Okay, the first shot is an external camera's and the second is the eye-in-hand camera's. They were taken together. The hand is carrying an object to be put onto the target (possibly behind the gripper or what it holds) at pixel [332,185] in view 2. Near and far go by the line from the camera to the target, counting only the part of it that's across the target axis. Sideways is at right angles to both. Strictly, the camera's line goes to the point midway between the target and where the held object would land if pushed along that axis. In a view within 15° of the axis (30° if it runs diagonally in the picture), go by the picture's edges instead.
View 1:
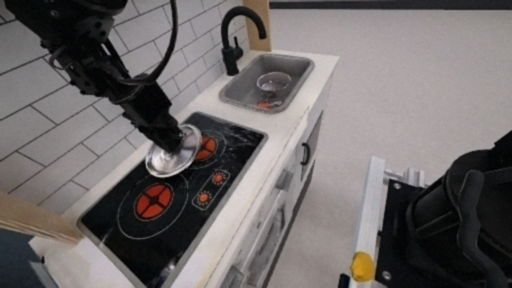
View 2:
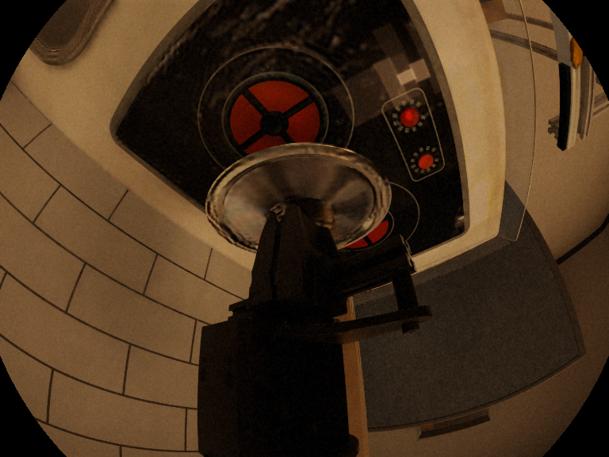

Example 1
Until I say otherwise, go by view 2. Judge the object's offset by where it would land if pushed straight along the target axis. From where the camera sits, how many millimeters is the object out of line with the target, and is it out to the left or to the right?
21.7 mm, to the left
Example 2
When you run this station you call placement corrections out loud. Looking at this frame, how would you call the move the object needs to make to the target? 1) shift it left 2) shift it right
2
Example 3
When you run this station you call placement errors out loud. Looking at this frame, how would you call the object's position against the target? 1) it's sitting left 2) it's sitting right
1
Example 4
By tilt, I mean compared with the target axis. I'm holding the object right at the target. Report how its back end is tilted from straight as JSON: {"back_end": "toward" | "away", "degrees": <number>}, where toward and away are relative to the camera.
{"back_end": "away", "degrees": 10}
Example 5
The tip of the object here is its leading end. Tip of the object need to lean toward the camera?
No
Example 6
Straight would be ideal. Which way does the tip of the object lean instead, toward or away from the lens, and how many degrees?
Toward the lens, 10°
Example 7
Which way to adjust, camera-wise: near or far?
Far.
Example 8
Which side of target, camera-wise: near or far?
Near.
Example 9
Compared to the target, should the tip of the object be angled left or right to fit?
Right.
